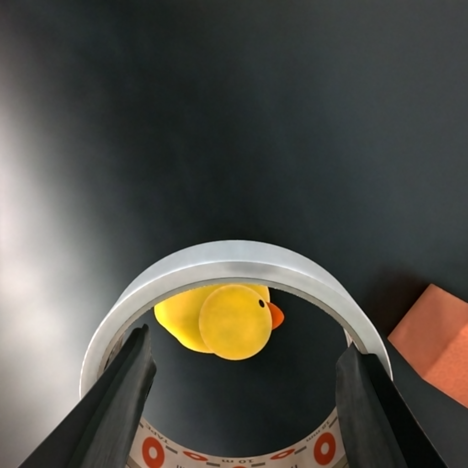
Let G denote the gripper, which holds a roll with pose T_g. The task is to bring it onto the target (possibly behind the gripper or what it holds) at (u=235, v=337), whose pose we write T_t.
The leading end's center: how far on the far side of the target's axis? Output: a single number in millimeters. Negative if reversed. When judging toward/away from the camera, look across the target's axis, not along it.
7.0

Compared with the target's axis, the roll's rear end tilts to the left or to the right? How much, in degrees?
Left, 0.5°

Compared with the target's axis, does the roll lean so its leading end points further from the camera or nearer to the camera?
Nearer

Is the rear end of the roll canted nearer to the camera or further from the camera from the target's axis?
Further

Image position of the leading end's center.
(236, 367)

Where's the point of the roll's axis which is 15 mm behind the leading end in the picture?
(236, 400)

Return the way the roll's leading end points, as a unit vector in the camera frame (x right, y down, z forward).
[-0.01, -0.26, 0.96]

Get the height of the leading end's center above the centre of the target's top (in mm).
6.7 mm

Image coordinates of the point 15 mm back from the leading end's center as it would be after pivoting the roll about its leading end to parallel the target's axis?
(237, 396)

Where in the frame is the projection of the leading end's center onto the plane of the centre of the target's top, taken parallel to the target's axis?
(235, 356)

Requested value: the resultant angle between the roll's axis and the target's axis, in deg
5.2°
